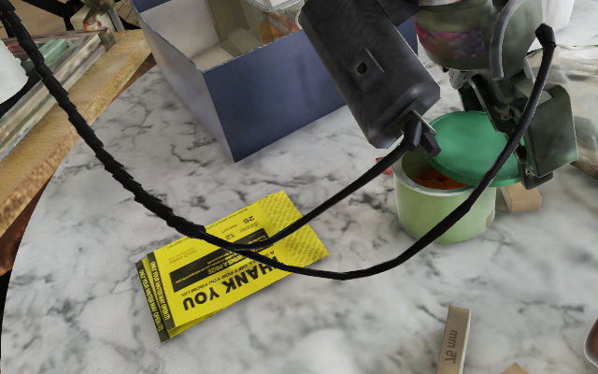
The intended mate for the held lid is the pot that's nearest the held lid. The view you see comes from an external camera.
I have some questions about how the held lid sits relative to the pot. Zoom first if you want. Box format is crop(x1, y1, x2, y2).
crop(318, 0, 598, 280)
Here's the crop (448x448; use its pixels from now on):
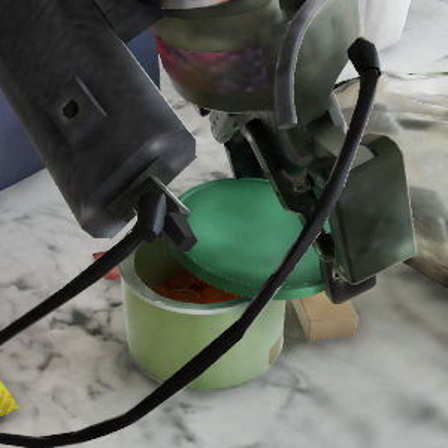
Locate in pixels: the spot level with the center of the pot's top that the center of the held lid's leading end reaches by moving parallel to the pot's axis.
(254, 253)
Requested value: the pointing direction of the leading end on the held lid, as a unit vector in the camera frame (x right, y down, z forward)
[0.02, 0.72, 0.69]
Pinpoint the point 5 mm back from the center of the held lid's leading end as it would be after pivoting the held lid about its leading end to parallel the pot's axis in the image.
(255, 231)
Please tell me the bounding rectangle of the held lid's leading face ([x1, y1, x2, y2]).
[165, 186, 349, 300]
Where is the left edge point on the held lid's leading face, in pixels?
(164, 226)
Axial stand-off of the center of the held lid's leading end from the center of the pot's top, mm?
9 mm
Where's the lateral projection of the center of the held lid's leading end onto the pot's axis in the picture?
(201, 238)
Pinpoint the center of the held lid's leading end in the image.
(255, 238)
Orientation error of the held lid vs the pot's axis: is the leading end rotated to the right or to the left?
left
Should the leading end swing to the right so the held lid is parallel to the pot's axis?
yes
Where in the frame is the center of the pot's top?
(202, 252)
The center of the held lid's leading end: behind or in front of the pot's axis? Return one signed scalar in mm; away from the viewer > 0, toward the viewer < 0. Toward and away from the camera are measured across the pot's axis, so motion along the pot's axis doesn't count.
-1
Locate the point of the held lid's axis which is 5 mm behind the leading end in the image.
(257, 230)
